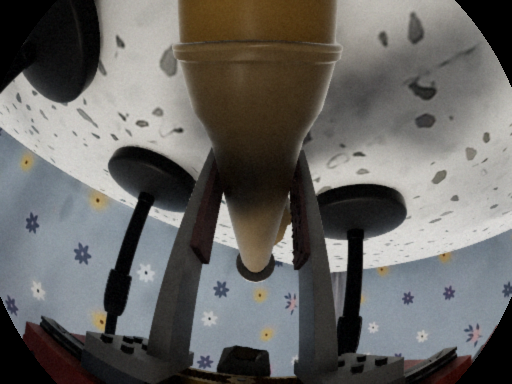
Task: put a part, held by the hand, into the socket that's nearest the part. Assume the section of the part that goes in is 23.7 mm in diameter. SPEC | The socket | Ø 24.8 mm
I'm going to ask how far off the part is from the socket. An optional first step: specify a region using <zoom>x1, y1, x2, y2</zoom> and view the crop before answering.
<zoom>200, 210, 300, 310</zoom>
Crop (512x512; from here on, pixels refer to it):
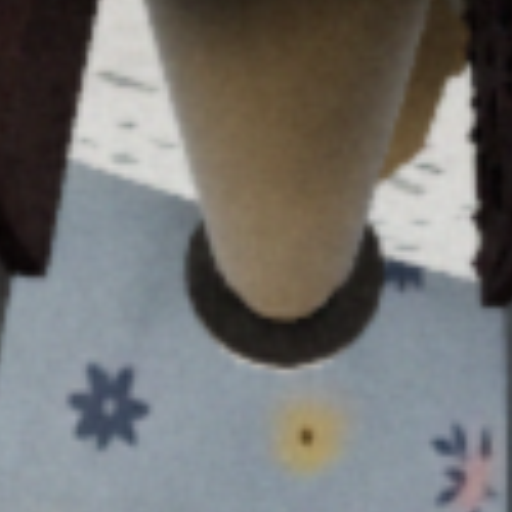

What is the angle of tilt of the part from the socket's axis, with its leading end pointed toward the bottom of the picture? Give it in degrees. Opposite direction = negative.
9

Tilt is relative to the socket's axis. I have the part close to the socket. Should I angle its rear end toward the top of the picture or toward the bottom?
Bottom

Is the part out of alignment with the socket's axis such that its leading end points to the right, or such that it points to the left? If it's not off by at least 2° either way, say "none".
none

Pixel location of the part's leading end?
[284, 272]

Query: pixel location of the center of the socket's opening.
[285, 270]

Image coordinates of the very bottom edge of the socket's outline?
[285, 325]

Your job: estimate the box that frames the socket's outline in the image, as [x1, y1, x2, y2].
[228, 216, 341, 325]

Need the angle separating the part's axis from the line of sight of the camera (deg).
17°

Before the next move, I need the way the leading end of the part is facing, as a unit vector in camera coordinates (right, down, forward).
[-0.01, 0.63, 0.78]

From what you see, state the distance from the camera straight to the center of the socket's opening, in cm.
22.0 cm

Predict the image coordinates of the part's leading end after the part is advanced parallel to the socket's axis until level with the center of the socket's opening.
[284, 273]
